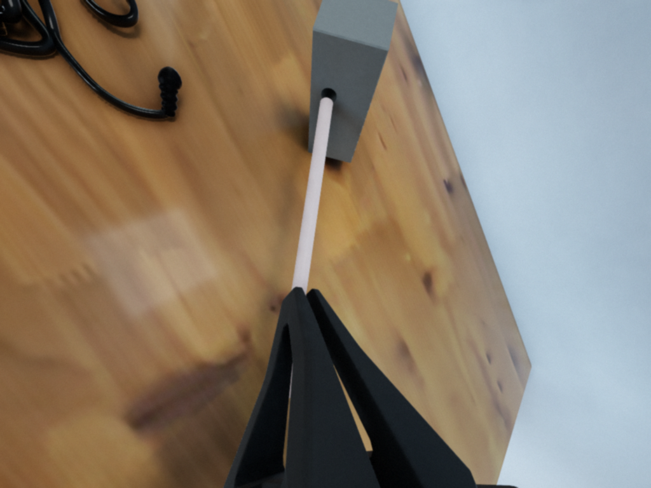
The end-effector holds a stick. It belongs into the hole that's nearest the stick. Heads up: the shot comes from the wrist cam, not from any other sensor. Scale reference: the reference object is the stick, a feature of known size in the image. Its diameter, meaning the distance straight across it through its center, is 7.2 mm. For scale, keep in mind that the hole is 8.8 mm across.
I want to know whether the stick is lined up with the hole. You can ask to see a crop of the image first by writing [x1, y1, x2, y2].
[280, 70, 380, 170]
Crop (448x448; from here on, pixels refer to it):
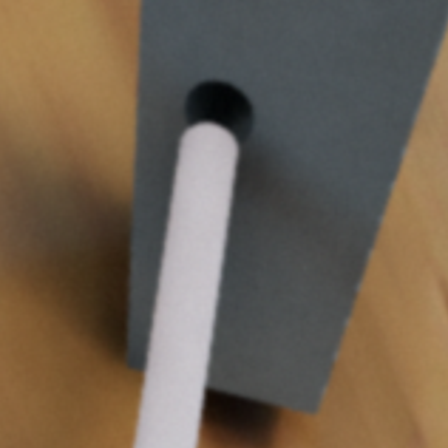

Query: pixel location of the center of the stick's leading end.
(209, 143)

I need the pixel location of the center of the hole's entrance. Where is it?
(219, 114)

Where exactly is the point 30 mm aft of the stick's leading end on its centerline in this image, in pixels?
(178, 359)

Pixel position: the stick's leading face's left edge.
(181, 136)

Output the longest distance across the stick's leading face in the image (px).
57 px

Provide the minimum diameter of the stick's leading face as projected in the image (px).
44 px

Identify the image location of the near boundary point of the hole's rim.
(228, 83)

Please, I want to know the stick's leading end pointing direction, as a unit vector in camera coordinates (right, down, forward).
[0.13, -0.98, 0.18]

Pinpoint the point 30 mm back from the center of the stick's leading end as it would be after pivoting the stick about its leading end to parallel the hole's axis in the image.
(154, 338)

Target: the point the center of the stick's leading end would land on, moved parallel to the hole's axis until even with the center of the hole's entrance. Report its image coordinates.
(213, 129)

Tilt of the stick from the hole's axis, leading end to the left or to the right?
Left

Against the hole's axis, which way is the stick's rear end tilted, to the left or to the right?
Right

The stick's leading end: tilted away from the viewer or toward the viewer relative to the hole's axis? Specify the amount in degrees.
Toward, 5 degrees

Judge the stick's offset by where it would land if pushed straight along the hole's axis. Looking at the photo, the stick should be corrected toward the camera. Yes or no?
Yes

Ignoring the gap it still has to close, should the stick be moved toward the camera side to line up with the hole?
Yes
